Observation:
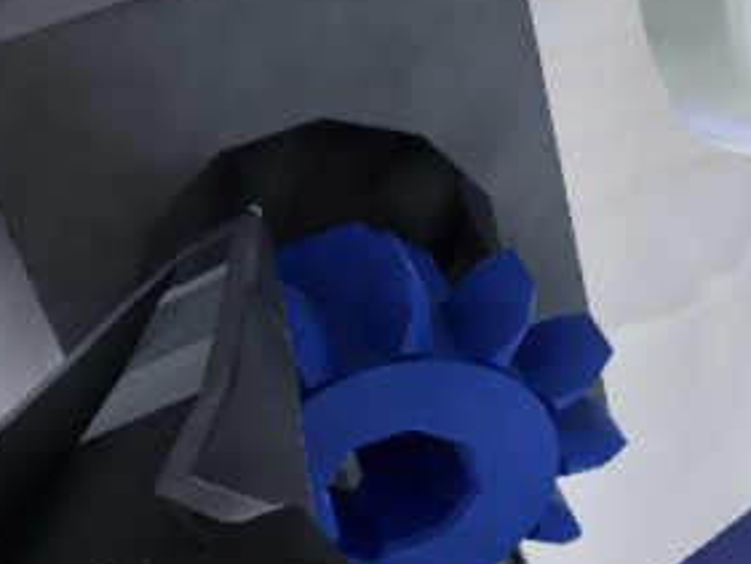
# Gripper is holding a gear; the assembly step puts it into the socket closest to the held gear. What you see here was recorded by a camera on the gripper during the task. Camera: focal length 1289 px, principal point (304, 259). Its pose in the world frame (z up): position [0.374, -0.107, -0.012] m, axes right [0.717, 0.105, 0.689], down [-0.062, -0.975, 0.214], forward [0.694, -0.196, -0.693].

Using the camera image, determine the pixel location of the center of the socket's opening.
(323, 298)
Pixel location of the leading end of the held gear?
(336, 321)
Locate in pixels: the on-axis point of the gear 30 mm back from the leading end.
(401, 493)
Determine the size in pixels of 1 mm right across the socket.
8.3
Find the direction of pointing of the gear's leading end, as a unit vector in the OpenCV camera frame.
[-0.20, -0.54, 0.82]
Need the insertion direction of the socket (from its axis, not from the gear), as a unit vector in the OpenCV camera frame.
[-0.18, -0.46, 0.87]
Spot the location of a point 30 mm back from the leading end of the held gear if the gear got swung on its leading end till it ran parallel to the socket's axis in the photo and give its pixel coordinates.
(395, 472)
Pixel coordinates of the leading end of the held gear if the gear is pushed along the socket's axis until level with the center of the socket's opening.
(332, 313)
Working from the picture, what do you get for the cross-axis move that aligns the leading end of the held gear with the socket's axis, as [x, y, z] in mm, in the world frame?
[-1.6, 1.9, -0.4]
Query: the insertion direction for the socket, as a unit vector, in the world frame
[0.51, 0.26, -0.82]
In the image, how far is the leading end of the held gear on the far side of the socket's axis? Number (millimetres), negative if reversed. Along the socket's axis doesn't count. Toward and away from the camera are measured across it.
+2.5
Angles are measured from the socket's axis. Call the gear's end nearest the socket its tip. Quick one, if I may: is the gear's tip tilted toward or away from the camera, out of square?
Toward
